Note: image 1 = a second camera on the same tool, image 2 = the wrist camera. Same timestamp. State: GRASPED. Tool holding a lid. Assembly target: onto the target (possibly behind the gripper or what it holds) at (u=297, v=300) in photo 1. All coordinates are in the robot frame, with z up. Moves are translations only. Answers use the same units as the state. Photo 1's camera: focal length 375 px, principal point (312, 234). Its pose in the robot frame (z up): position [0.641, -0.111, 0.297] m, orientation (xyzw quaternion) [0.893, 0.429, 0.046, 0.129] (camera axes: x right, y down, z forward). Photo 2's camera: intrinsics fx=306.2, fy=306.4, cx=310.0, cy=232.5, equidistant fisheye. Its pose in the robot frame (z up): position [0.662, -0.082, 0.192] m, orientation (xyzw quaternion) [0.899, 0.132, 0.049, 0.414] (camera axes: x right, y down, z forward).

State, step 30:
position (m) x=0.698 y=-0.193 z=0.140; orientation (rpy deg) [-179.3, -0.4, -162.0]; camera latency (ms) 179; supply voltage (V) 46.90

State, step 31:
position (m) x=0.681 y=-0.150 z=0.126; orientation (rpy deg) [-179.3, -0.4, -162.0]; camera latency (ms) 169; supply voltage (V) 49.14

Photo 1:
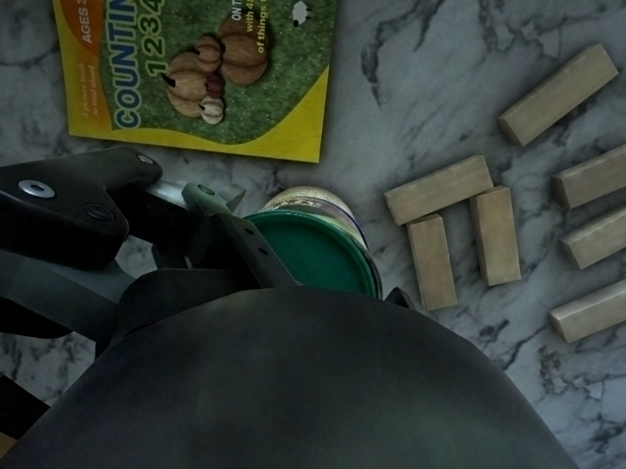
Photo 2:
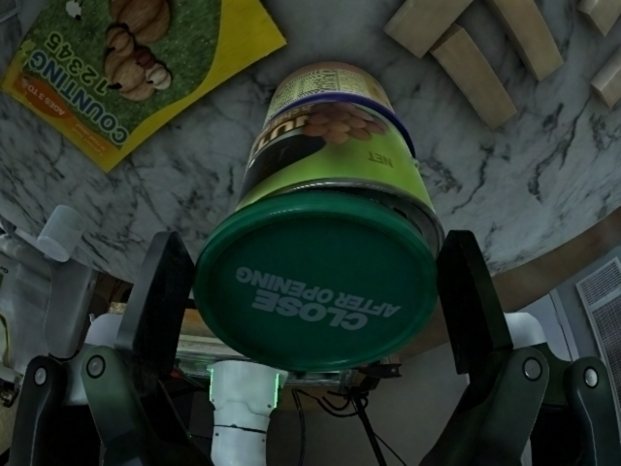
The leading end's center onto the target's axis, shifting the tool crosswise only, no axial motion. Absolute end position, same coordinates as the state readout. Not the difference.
x=0.688 y=-0.147 z=0.126

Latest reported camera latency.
169 ms
